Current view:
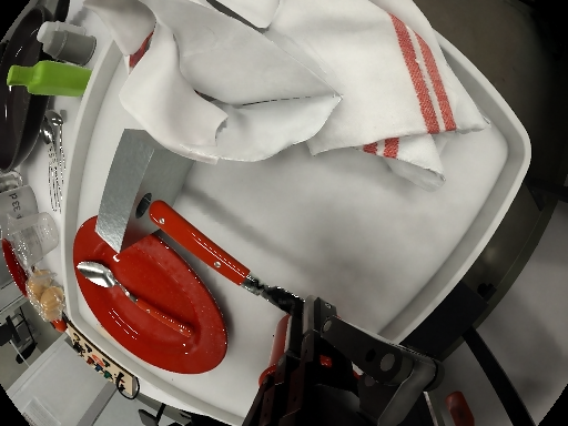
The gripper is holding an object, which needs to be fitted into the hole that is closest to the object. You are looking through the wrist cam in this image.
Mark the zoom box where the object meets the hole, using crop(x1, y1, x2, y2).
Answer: crop(100, 170, 230, 300)
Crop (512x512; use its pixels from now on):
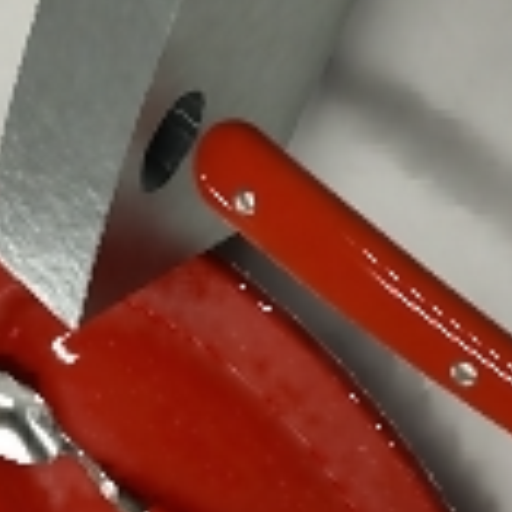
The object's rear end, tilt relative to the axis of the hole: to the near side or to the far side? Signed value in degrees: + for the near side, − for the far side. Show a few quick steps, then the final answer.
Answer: If it were straight, the object would be seen about 66° from end-on
It's seen about 62° from end-on
Its rear end leans 66 - 62 = 4° to the near side, so its leading end points to the far side
Answer: 4
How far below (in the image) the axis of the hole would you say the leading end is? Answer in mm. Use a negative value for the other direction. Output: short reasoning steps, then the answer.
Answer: Leading end at (202, 141), hole at (172, 142)
Gap along the axis ≈ 5.3 mm
Pushed straight in, it lands at (183, 125)
Its miss has a component of 19.9 px toward the top of the picture
Scale that way ≈ 5.2 px/mm
Offset = 19.9 / 5.2 = 3.8 mm
Answer: -3.8
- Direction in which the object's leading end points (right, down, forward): [-0.82, -0.57, -0.01]
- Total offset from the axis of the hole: 3.8 mm
